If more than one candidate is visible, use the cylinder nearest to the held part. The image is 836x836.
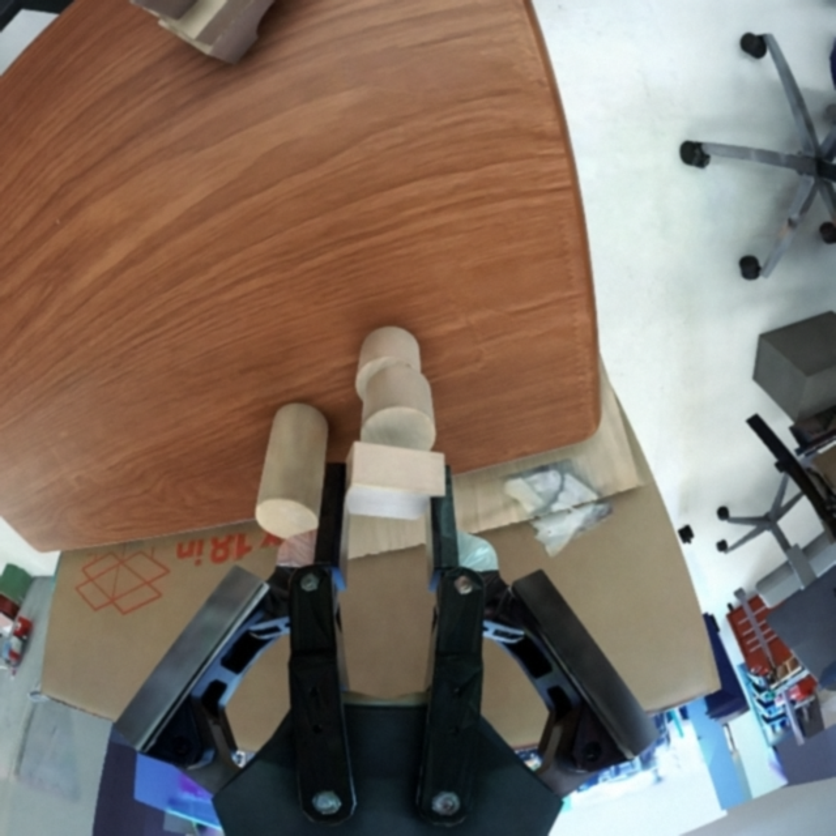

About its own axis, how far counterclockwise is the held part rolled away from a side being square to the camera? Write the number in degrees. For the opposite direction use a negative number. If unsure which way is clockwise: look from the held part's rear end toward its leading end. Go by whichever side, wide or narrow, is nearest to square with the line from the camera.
-14
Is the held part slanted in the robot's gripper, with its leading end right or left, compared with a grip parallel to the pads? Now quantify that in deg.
0°
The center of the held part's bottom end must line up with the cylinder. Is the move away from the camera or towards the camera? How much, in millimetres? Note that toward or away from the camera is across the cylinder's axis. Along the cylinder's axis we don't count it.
3.9 mm away
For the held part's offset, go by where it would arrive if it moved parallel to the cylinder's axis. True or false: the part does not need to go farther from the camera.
False
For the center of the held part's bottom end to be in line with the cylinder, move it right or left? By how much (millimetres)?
3.3 mm right
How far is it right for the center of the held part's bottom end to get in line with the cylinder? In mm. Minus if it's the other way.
3.3
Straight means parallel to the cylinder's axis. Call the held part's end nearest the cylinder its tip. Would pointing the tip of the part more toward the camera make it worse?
Yes
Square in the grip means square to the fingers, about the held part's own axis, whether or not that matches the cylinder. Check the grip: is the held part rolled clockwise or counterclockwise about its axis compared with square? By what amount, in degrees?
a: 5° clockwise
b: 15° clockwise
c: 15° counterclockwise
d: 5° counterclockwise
b
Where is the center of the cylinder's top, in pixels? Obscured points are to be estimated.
(398, 438)
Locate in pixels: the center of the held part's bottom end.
(388, 464)
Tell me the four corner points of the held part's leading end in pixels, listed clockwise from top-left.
(353, 439), (445, 452), (416, 483), (339, 473)
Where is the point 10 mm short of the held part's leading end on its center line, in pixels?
(388, 491)
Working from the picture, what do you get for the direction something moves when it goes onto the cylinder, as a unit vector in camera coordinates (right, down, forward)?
[-0.04, -0.61, 0.79]
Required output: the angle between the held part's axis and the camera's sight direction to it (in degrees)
67
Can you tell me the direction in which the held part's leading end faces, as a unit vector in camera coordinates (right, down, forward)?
[-0.01, -0.87, 0.50]
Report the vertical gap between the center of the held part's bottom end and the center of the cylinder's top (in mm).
18.3
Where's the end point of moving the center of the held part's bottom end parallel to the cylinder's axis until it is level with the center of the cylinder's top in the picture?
(389, 430)
